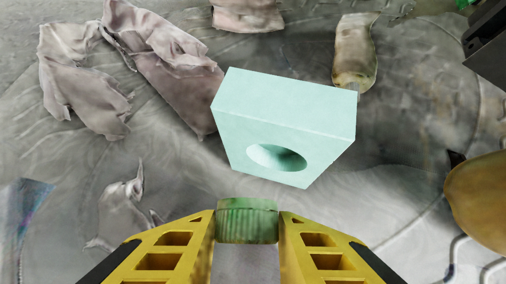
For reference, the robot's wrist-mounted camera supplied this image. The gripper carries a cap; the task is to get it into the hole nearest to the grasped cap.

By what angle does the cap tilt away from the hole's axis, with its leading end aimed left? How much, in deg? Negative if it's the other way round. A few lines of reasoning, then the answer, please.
Leading end at (247, 202)
10 mm back along its center line: (247, 225)
If it were straight, that would be at (241, 224)
The difference has a component of 5.6 px right
At about 2.2 px/mm, that's 5.6 / 2.2 = 2.5 mm
Its tail end leans asin(2.5 / 10) = 14° that way, so its leading end points left
Final answer: 14

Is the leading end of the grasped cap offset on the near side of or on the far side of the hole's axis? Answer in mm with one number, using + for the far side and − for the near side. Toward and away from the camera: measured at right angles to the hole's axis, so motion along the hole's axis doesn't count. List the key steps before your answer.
Leading end at (247, 202), hole at (275, 159)
Gap along the axis ≈ 22.5 mm
Pushed straight in, it lands at (260, 160)
Its miss has a component of 5.6 px to the far side
Scale that way ≈ 0.72 px/mm
Offset = 5.6 / 0.72 = 7.8 mm
Final answer: 7.8

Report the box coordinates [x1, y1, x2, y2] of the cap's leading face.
[217, 197, 277, 207]

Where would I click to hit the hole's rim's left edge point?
(246, 151)

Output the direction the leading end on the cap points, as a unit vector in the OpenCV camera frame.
[0.02, -0.89, 0.45]

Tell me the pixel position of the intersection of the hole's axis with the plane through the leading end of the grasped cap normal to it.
(264, 205)
